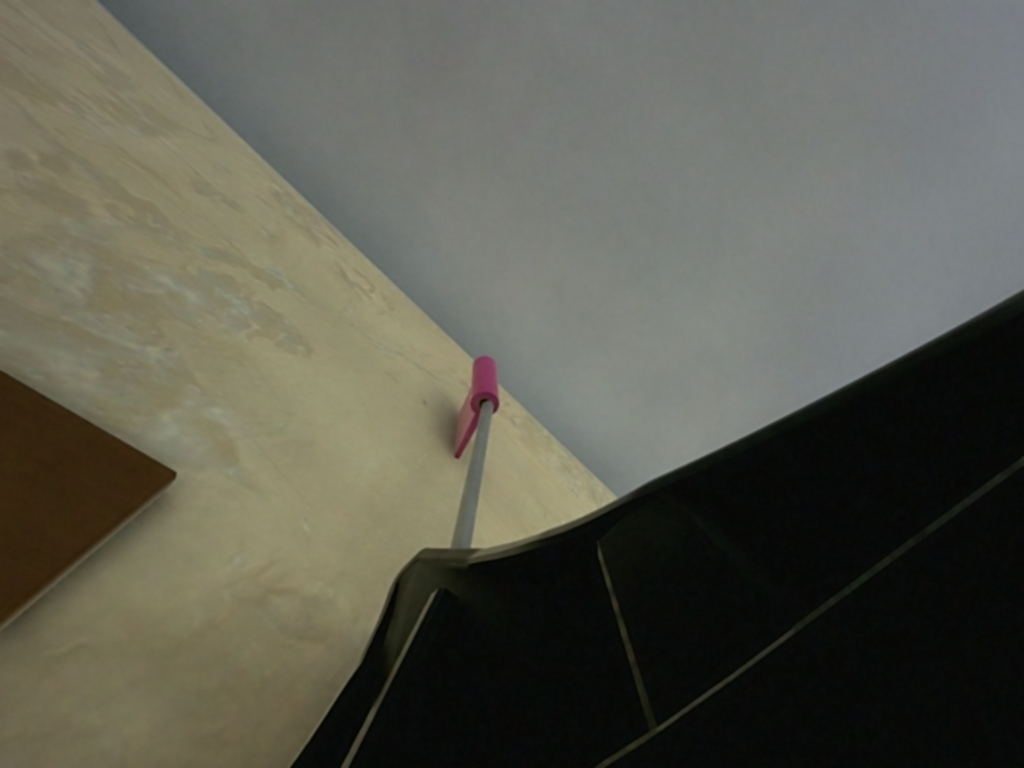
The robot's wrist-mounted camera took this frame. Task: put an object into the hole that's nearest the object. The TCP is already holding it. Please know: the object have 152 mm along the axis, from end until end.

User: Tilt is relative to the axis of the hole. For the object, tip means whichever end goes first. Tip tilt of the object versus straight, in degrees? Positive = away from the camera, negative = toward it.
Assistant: +6°

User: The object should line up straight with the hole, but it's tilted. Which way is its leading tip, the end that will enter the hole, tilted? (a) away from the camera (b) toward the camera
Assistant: a

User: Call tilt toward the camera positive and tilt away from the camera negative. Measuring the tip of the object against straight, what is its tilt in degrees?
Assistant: -6°

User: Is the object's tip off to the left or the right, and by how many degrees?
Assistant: The right, 5°

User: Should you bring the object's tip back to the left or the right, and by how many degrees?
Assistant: The left, 5°

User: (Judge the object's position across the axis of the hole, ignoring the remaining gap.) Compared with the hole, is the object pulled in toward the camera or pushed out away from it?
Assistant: Pulled in

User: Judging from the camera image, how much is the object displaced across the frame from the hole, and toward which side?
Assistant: 2.2 mm toward the right

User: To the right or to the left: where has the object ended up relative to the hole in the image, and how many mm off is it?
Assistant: To the right, 2.2 mm

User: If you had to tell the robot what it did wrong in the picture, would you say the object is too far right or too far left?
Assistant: I'd say it's too far right.
